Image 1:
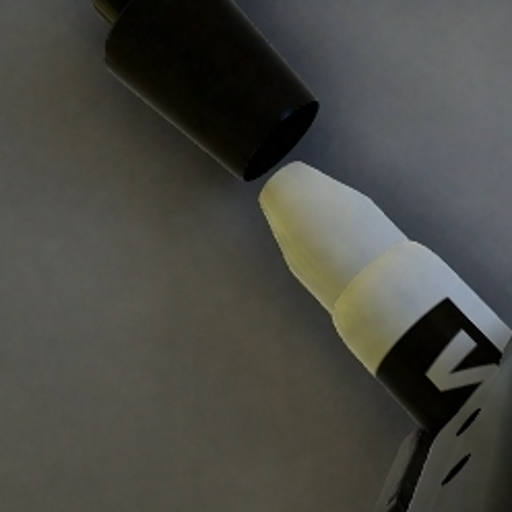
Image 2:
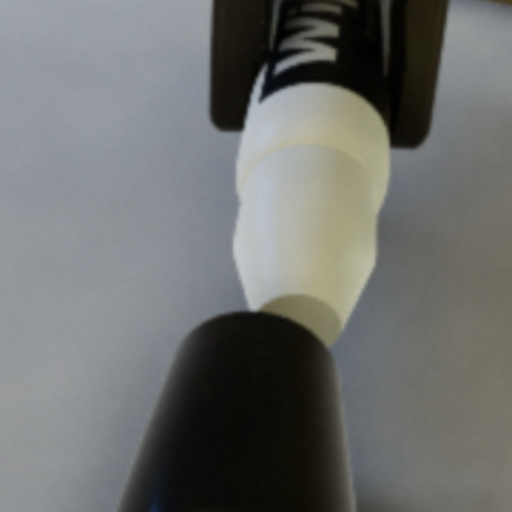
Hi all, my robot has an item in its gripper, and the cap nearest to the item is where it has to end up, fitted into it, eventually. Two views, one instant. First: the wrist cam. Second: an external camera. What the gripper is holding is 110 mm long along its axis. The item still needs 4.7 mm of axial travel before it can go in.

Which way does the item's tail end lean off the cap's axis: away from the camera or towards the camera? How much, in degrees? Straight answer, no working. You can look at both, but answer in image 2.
10° towards
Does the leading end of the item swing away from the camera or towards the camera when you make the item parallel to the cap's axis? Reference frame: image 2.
Towards
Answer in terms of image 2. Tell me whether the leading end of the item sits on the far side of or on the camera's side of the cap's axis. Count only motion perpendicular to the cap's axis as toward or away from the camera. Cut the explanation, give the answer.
Camera's side
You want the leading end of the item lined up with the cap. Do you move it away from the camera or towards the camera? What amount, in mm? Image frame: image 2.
3.0 mm away
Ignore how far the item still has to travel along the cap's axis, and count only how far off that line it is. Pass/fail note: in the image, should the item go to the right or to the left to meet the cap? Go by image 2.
To the left
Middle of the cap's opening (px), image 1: (279, 140)
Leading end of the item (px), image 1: (281, 183)
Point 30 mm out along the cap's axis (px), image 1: (436, 293)
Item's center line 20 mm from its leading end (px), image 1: (380, 288)
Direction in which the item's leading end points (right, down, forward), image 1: [-0.68, -0.73, 0.12]
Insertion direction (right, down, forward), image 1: [-0.72, -0.70, -0.05]
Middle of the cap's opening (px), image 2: (254, 380)
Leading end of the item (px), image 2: (297, 325)
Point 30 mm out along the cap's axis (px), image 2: (280, 213)
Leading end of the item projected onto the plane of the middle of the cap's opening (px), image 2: (294, 358)
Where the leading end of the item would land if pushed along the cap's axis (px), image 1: (256, 158)
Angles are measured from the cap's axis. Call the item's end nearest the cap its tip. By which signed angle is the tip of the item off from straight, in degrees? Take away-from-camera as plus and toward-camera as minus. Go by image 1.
+10°
